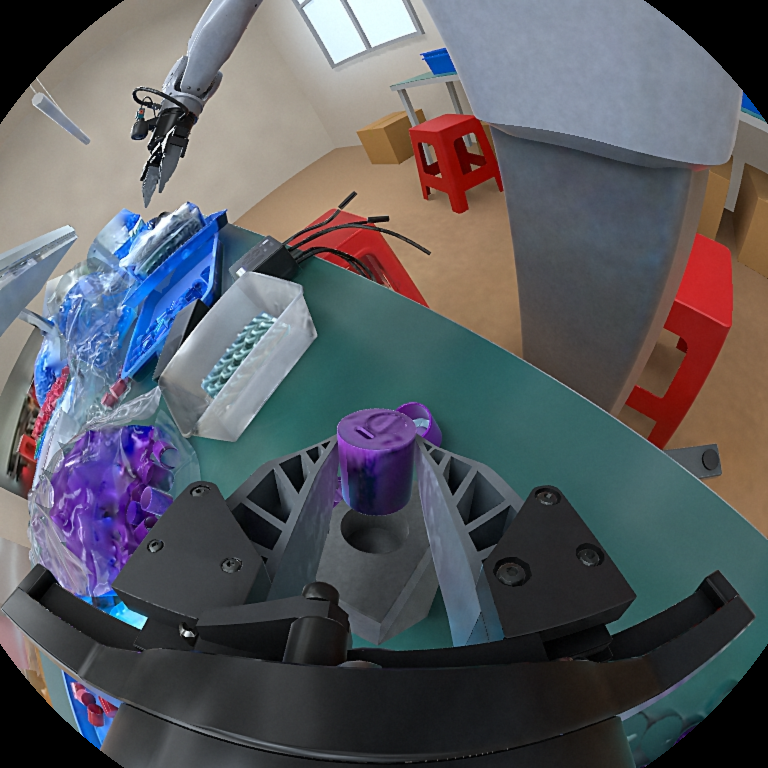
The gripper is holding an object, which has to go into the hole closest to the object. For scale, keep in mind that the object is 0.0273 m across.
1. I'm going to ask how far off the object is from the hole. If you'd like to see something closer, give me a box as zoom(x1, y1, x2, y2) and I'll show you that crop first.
zoom(280, 400, 500, 620)
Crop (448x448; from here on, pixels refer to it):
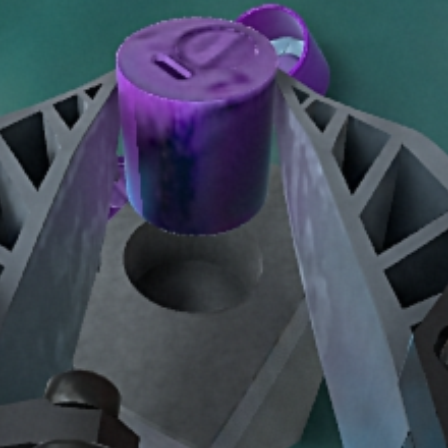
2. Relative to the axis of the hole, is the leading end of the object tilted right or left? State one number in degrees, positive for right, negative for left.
3
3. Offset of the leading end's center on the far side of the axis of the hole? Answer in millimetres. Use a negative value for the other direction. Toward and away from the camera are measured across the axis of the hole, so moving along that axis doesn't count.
2.4
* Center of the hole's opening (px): (193, 257)
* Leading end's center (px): (197, 185)
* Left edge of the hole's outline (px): (123, 252)
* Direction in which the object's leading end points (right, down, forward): [-0.01, 0.91, 0.40]
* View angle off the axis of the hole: 41°
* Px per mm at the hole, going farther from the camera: 3.5
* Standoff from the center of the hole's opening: 19.0 mm
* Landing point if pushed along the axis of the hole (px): (193, 249)
